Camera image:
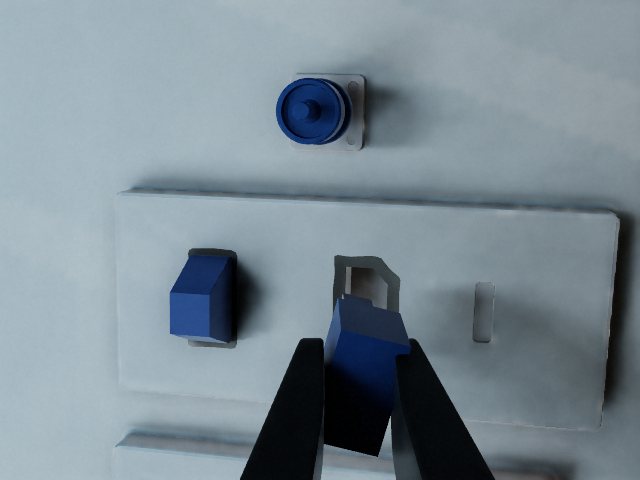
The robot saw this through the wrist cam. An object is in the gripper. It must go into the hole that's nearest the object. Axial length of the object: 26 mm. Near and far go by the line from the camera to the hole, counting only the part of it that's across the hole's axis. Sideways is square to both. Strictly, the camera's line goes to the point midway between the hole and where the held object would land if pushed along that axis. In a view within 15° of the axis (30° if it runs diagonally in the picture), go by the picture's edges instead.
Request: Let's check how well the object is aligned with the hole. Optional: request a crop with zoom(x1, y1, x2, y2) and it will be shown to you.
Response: zoom(230, 230, 440, 440)
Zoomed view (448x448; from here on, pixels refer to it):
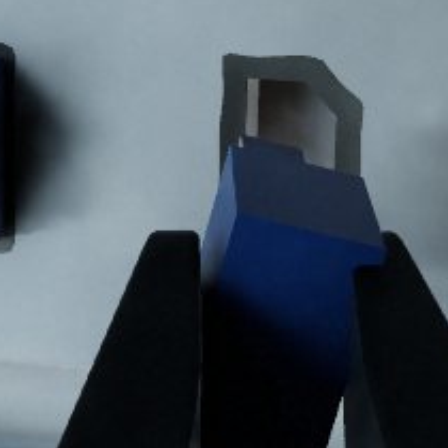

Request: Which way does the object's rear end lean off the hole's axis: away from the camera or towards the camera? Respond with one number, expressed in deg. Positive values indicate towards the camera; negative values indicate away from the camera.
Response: -2

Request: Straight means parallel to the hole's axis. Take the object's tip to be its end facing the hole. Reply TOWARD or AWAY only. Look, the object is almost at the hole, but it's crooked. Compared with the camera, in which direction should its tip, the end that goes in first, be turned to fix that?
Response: AWAY

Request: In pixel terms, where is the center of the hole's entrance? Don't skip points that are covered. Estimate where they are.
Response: (288, 162)

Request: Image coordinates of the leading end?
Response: (259, 224)

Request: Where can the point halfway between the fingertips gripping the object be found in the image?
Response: (254, 263)

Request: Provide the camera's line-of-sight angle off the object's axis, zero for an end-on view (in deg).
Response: 22

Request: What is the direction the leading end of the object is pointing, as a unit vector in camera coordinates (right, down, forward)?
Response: [0.00, -0.26, 0.97]

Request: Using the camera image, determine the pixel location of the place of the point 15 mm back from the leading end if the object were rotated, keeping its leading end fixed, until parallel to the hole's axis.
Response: (237, 273)

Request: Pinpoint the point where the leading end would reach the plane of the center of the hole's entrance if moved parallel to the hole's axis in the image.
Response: (287, 162)
